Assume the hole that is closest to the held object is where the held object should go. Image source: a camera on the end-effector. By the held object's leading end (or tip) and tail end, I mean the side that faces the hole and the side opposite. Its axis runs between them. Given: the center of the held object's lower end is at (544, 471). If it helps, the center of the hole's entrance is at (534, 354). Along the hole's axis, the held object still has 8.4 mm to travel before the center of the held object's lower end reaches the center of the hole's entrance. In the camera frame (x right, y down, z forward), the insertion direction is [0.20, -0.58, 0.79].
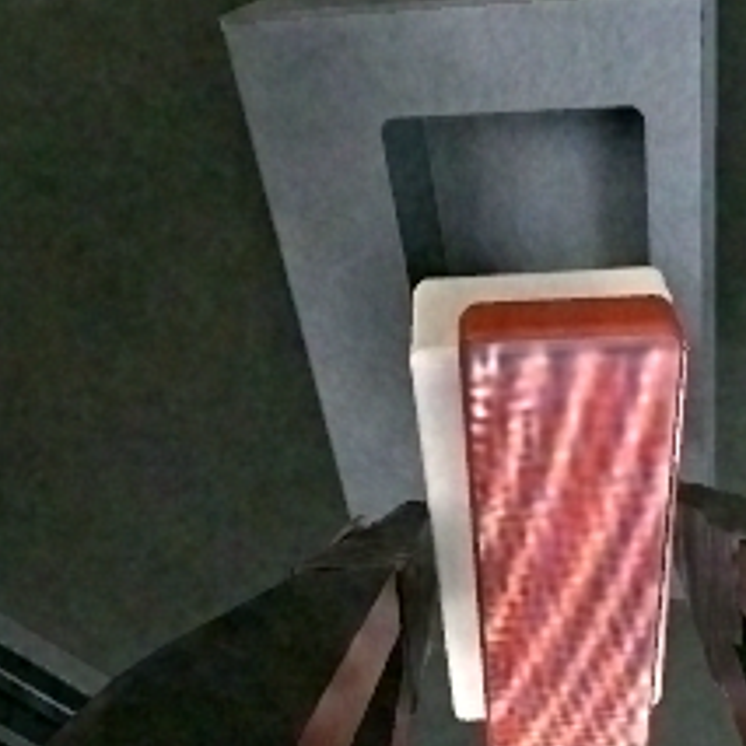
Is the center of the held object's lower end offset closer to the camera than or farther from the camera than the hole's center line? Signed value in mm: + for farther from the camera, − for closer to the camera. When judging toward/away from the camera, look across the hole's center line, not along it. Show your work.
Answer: Leading end at (544, 471), hole at (534, 354)
Gap along the axis ≈ 8.4 mm
Pushed straight in, it lands at (554, 443)
Its miss has a component of 75.4 px farther from the camera
Scale that way ≈ 5.3 px/mm
Offset = 75.4 / 5.3 = 14.2 mm
So: 14.2
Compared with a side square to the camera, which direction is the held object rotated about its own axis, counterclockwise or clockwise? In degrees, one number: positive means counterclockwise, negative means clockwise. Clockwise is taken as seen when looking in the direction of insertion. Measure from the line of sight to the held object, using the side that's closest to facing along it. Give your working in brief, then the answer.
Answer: Across its leading end, its midline runs from (436, 478) to (650, 464)
Square to the camera, that would run from (437, 485) to (650, 458)
So it's rolled about 4° clockwise
So: -4
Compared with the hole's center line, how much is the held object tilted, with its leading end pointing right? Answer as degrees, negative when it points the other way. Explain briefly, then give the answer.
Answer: Leading end at (544, 471)
30 mm back along its center line: (561, 605)
If it were straight, that would be at (499, 595)
The difference has a component of 60.7 px right
At about 7.41 px/mm, that's 60.7 / 7.41 = 8.2 mm
Its tail end leans asin(8.2 / 30) = 16° that way, so its leading end points left
So: -16
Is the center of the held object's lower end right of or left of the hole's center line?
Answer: Right
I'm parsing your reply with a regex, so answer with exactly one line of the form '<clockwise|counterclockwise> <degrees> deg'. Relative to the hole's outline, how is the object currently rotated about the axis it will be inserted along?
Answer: clockwise 5 deg
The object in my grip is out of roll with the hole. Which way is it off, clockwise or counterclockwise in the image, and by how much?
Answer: Clockwise, by 5°.
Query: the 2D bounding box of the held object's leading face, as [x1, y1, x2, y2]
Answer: [413, 261, 661, 631]
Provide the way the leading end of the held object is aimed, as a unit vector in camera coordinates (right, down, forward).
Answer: [-0.07, -0.63, 0.77]
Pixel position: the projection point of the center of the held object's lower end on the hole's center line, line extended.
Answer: (523, 380)
